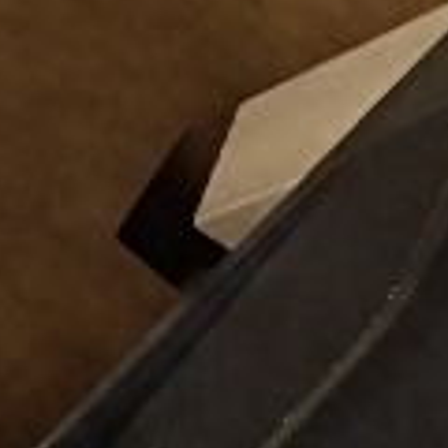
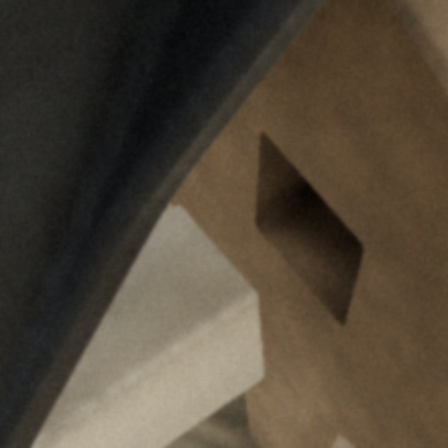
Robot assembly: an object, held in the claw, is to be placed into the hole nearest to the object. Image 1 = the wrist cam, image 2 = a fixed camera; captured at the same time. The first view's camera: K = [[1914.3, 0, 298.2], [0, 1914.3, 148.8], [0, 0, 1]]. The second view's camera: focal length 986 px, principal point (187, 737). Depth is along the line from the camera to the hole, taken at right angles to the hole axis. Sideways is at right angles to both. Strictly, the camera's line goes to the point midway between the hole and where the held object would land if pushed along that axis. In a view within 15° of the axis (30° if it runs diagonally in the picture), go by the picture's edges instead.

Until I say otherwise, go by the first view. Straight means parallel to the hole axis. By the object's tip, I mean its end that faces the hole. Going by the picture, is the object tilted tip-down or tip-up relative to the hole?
tip-up
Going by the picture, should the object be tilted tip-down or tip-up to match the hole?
tip-down
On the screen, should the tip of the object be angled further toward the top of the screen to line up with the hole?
No
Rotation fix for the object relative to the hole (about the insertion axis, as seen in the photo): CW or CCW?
CW
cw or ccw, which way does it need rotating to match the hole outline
cw
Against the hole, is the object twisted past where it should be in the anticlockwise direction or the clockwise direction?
anticlockwise
